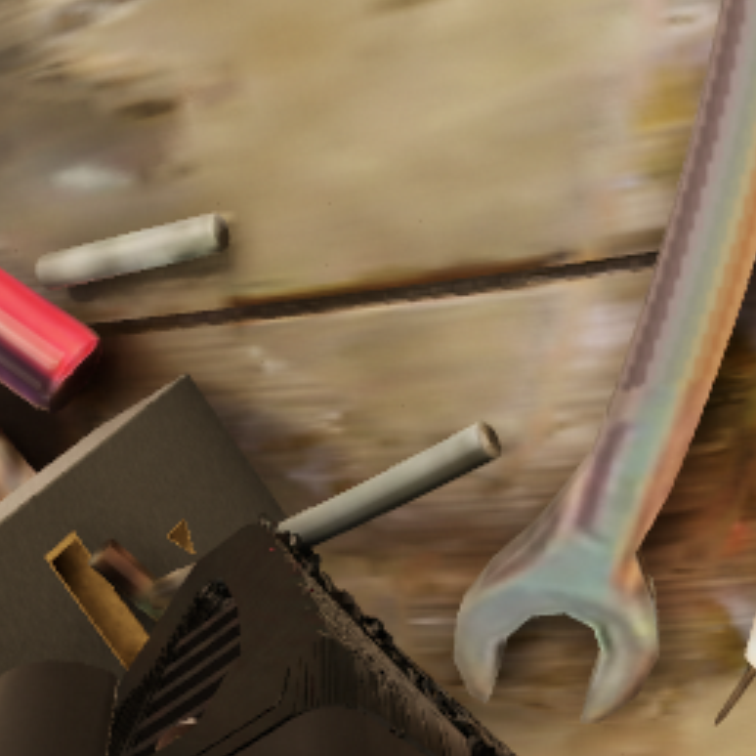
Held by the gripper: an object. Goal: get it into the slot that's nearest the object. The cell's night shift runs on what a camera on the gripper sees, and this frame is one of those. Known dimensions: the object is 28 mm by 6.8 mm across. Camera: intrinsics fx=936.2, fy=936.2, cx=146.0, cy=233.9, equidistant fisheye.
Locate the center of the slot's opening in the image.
(109, 614)
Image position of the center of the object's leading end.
(143, 601)
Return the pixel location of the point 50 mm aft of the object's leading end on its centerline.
(334, 517)
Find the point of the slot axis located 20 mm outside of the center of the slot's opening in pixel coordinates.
(185, 583)
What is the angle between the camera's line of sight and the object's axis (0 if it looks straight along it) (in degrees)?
40 degrees
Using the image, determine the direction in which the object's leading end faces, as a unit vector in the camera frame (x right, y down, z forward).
[-0.59, 0.52, 0.61]
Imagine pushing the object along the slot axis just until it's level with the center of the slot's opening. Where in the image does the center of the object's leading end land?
(134, 605)
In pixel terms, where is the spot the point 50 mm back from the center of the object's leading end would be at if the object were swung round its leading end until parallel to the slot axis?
(354, 508)
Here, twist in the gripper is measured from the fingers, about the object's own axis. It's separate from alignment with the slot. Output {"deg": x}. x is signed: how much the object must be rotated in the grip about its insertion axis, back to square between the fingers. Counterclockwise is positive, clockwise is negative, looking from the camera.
{"deg": 4}
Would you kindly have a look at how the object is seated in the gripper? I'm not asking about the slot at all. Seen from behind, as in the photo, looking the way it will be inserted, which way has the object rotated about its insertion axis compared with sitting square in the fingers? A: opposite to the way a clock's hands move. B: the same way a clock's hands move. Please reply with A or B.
B
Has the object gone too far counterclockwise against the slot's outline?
Yes
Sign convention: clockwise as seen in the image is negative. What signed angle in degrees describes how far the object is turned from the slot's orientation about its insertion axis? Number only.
15
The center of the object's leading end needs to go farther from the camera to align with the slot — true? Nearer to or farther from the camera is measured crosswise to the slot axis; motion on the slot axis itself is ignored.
No
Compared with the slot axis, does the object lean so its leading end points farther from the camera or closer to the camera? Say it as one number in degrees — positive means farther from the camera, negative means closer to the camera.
+7
